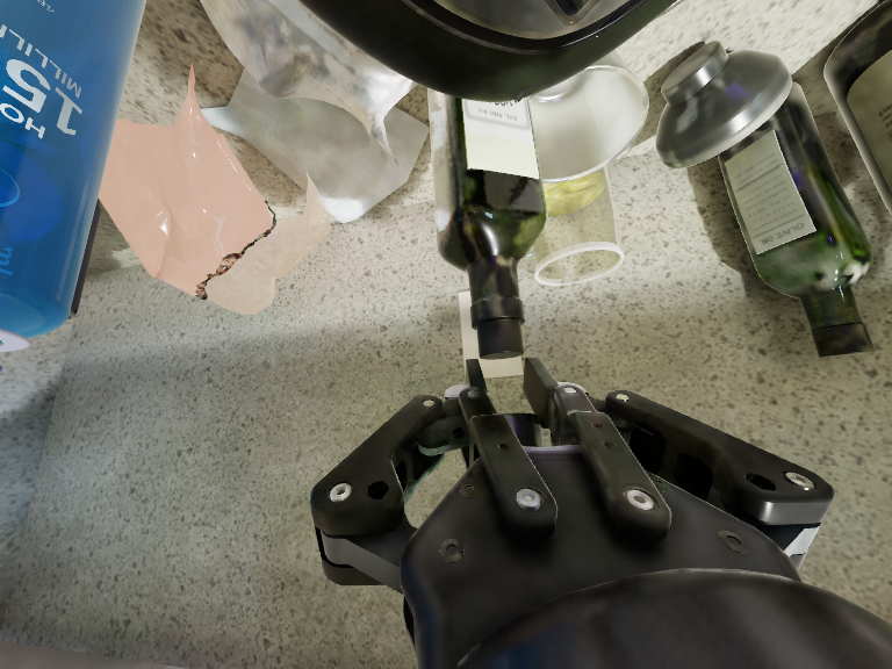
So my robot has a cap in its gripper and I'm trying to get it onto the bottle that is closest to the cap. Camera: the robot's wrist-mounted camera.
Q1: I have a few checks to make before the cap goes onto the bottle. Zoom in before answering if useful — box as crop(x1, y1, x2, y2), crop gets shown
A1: crop(440, 320, 570, 450)
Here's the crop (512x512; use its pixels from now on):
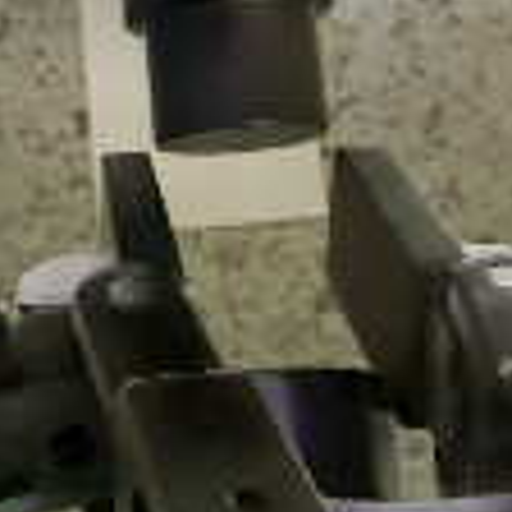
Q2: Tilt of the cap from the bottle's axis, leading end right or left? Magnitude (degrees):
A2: 1° right
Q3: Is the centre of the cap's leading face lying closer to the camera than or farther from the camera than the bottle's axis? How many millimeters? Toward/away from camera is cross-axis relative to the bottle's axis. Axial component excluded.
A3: Unclear from this view: somewhere between 10.0 mm closer and 8.0 mm farther. A closer look or another angle would help.
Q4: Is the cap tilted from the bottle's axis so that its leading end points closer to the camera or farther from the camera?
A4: farther
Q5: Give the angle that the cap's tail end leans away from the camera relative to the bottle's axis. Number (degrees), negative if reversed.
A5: -10
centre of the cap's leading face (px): [268, 383]
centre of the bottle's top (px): [241, 141]
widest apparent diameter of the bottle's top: 179 px
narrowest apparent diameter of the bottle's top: 28 px
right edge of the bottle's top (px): [332, 132]
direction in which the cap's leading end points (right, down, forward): [-0.02, -0.92, 0.39]
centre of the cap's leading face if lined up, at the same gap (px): [267, 381]
